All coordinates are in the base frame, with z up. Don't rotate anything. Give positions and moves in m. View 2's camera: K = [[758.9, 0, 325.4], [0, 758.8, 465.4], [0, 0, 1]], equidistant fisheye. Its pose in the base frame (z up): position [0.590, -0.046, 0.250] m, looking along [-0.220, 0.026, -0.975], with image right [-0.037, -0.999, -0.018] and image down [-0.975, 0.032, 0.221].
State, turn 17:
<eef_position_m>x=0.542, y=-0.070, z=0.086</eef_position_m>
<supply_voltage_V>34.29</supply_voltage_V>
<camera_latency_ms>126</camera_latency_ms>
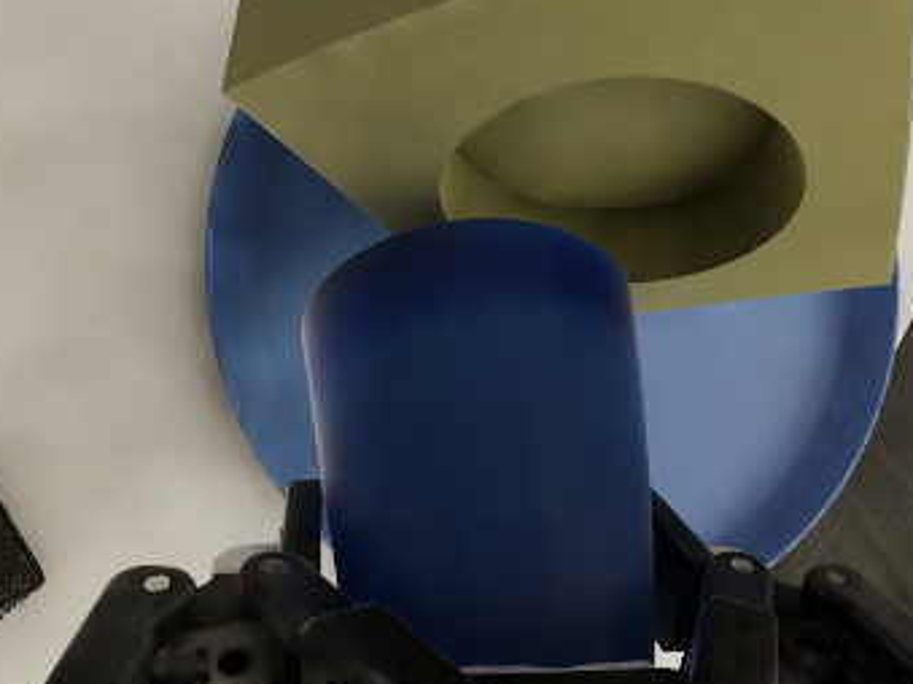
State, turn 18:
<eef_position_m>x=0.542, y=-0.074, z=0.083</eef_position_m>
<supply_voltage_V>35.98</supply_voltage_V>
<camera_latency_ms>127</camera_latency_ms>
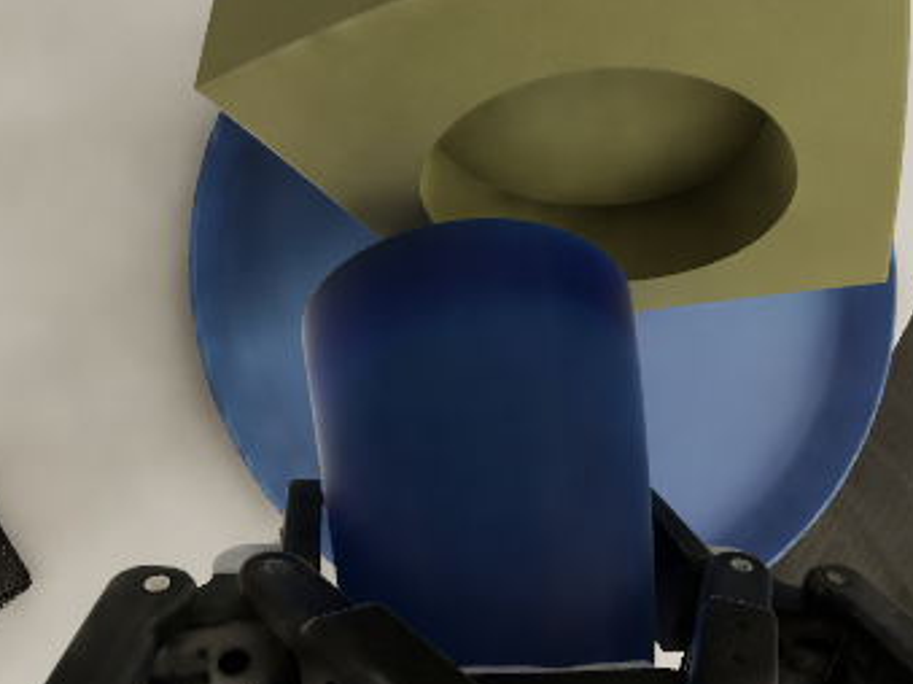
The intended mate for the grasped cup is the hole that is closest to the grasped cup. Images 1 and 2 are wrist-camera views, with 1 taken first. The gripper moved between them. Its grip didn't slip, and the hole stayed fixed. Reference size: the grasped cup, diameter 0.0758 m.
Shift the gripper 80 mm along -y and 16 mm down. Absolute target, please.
x=0.542, y=-0.154, z=0.067
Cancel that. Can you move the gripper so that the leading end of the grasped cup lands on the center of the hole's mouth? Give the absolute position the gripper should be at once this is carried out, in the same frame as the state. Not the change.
x=0.569, y=-0.099, z=0.109
